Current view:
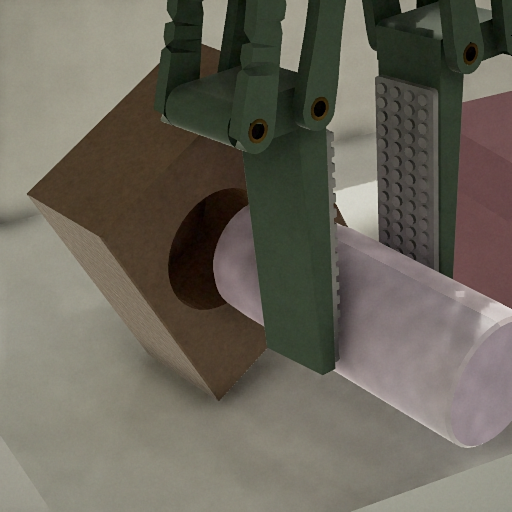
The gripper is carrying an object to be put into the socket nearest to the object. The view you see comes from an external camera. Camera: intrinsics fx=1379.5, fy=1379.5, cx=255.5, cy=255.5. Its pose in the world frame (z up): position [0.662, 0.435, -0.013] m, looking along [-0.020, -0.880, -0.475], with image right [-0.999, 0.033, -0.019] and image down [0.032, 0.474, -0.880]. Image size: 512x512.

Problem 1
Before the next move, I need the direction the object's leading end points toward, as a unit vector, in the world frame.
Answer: [0.64, -0.77, 0.03]
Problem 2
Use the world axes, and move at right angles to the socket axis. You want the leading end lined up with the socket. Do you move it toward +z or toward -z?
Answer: +z
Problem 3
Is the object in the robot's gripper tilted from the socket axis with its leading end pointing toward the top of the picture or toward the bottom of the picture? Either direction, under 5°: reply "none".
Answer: none
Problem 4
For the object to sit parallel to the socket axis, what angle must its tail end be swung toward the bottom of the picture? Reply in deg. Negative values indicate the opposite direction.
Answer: -1
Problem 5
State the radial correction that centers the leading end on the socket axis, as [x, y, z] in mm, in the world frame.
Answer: [9.2, 7.4, 3.4]
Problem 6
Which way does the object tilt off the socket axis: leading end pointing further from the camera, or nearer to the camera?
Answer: nearer
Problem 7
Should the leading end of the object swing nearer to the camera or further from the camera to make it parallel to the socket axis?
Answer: further
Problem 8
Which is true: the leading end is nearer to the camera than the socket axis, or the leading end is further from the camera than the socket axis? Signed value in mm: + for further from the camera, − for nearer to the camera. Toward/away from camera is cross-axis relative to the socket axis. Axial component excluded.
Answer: 11
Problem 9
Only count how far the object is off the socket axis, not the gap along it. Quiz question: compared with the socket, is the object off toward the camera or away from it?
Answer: Away from it
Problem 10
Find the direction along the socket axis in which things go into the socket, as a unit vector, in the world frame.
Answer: [0.63, -0.78, 0.00]
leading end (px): [253, 248]
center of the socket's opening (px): [219, 249]
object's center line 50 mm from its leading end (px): [371, 314]
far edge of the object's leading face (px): [284, 265]
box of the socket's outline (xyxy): [168, 188, 268, 309]
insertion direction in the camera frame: [-0.65, -0.35, 0.67]
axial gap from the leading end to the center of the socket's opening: 2 mm
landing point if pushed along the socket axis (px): [249, 247]
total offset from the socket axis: 12 mm
